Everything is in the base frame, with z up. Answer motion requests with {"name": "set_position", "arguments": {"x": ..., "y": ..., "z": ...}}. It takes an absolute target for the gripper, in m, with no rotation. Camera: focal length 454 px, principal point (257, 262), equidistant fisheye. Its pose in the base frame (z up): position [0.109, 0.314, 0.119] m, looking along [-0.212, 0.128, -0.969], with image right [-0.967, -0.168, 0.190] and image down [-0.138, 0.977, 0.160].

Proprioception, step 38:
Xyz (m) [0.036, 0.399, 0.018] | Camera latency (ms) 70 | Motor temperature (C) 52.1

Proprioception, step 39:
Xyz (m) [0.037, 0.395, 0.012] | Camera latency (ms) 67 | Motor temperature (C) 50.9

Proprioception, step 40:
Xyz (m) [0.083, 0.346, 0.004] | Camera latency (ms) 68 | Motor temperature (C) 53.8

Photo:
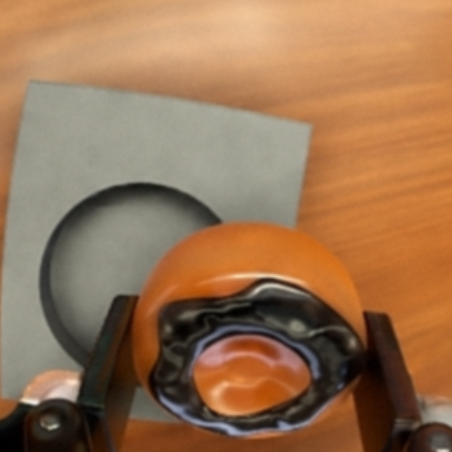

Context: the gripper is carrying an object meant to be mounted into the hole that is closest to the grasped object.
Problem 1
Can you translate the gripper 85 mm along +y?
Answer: {"name": "set_position", "arguments": {"x": 0.083, "y": 0.431, "z": 0.004}}
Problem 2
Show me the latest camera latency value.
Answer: 68 ms
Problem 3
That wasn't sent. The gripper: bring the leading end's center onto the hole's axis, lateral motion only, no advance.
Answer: {"name": "set_position", "arguments": {"x": 0.114, "y": 0.347, "z": 0.004}}
